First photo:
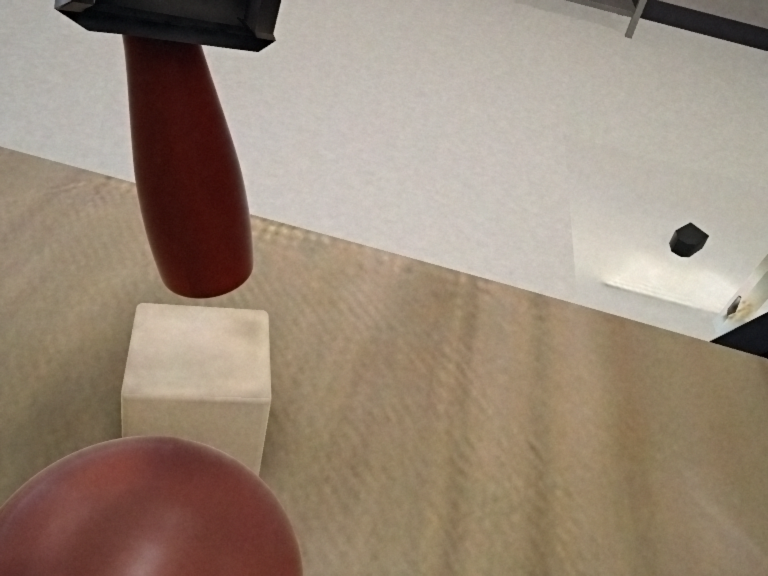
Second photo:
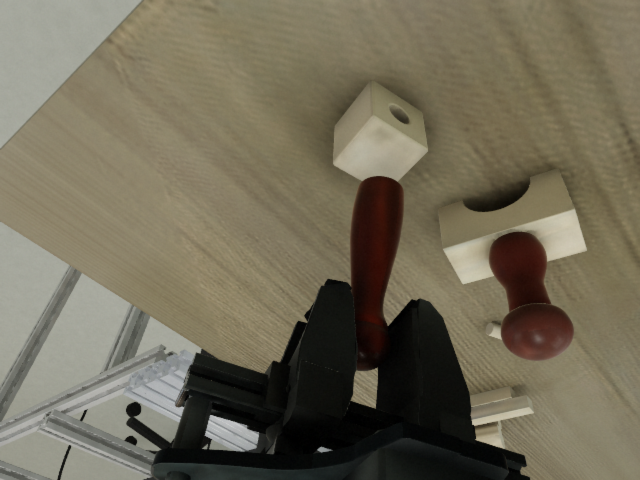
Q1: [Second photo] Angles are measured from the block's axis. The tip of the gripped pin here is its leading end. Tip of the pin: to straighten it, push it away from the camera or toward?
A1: Away

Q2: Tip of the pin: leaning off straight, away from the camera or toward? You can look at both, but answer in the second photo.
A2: Toward

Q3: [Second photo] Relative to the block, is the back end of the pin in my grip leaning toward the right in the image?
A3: No

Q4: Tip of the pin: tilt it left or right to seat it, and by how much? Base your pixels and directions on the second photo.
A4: Left by 6°

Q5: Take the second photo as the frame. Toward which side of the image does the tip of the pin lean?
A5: Right
